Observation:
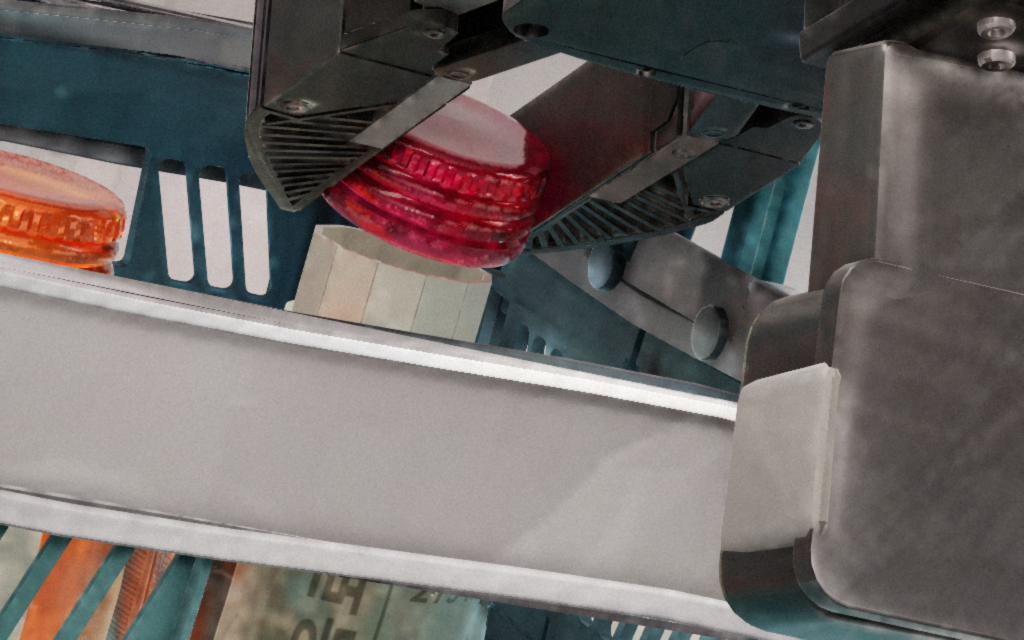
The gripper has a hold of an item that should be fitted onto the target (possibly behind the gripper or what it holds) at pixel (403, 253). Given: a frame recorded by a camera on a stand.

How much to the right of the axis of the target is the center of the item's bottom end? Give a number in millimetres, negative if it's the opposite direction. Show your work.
Lower end at [417, 218], target at [403, 253]
Gap along the axis ≈ 6.6 mm
Pushed straight on, it lands at [406, 254]
Its miss has a component of 3.1 px right
Scale that way ≈ 5.7 px/mm
Offset = 3.1 / 5.7 = 0.5 mm
Answer: 0.5
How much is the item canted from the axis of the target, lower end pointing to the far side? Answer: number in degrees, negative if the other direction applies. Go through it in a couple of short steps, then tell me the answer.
Lower end at [417, 218]
10 mm back along its center line: [436, 168]
If it were straight, that would be at [432, 164]
The difference has a component of 1.7 px to the near side
At about 0.83 px/mm, that's 1.7 / 0.83 = 2.0 mm
Its top leans asin(2.0 / 10) = 12° that way, so its lower end points to the far side
Answer: 12
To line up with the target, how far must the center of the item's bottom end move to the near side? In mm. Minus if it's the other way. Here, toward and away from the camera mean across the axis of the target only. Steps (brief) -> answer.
Lower end at [417, 218], target at [403, 253]
Gap along the axis ≈ 6.6 mm
Pushed straight on, it lands at [406, 254]
Its miss has a component of 0.0 px to the near side
Scale that way ≈ 0.95 px/mm
Offset = 0.0 / 0.95 = 0.0 mm
Answer: 0.0
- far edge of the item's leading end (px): [429, 182]
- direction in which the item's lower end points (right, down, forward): [-0.35, 0.86, 0.37]
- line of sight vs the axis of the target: 80°
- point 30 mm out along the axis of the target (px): [450, 89]
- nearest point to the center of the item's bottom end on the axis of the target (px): [414, 217]
